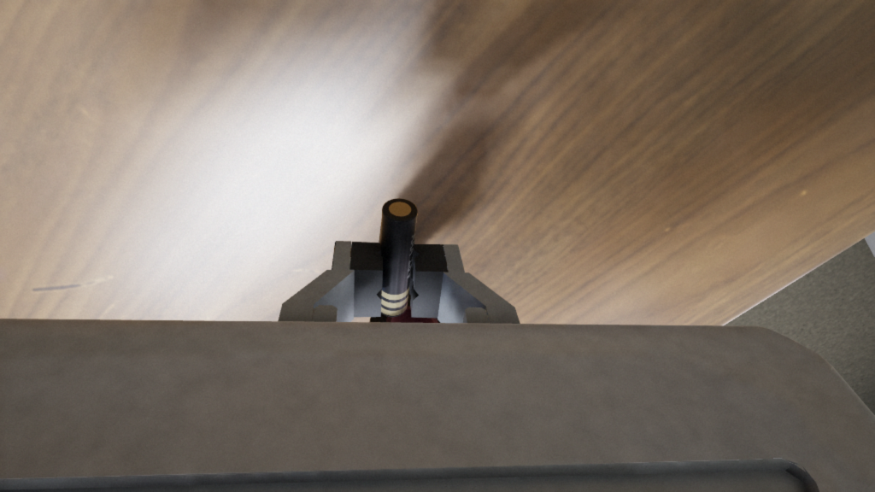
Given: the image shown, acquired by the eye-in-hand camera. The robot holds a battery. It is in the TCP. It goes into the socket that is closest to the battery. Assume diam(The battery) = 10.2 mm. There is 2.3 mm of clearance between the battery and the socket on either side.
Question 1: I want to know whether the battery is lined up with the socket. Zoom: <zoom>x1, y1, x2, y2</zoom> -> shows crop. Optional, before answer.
<zoom>240, 200, 430, 390</zoom>
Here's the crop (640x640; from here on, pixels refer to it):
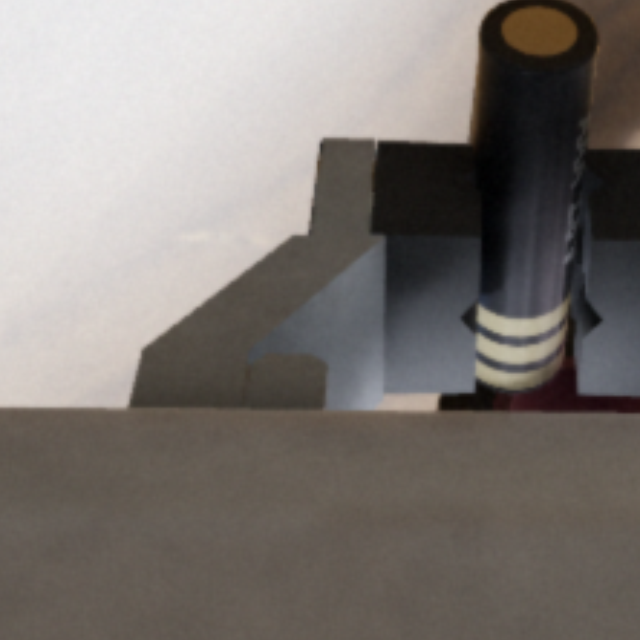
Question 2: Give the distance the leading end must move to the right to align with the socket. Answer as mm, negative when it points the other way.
+7.9
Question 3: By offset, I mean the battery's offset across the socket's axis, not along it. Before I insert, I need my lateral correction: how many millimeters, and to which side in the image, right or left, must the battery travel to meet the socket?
7.9 mm, right
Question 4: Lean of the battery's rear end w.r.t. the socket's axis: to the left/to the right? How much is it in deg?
2 degrees left
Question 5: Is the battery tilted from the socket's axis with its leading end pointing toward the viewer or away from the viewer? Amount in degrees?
10 degrees away
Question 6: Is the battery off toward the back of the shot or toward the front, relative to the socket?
Toward the back
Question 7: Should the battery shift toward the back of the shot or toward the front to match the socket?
Toward the front
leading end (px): (512, 362)
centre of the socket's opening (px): (582, 416)
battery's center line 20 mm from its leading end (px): (523, 228)
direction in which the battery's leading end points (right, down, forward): [-0.11, 0.71, 0.69]
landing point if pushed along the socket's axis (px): (509, 382)
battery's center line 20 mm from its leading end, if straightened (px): (535, 205)
